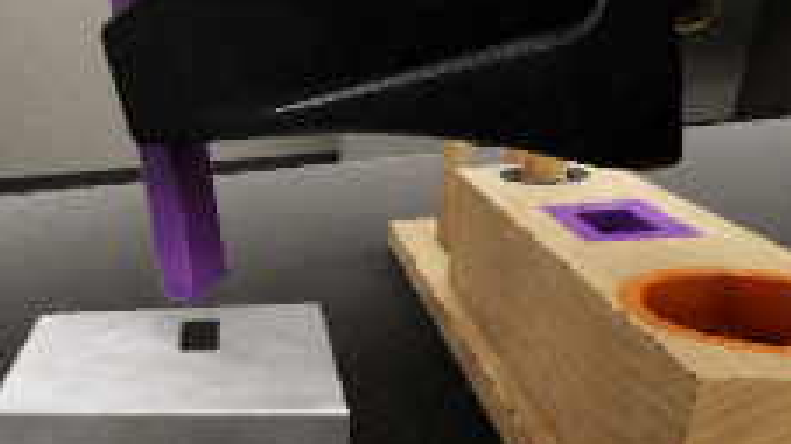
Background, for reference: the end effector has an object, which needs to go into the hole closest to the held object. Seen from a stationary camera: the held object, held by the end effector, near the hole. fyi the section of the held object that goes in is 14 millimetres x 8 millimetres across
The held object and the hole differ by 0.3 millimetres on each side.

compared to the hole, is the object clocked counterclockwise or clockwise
clockwise

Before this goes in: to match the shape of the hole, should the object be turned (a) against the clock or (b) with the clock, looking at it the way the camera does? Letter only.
a

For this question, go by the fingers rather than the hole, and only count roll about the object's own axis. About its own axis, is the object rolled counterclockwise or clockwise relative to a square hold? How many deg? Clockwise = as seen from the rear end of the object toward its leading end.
Clockwise, 6 degrees

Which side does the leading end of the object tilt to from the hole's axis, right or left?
Right

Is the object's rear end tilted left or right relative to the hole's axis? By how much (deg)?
Left, 4 degrees
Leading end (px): x=197, y=289
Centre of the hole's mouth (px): x=199, y=335
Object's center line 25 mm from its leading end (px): x=177, y=173
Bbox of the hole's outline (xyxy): [176, 319, 220, 352]
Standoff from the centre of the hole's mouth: 11 mm
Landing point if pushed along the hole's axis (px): x=200, y=334
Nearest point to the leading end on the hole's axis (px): x=195, y=290
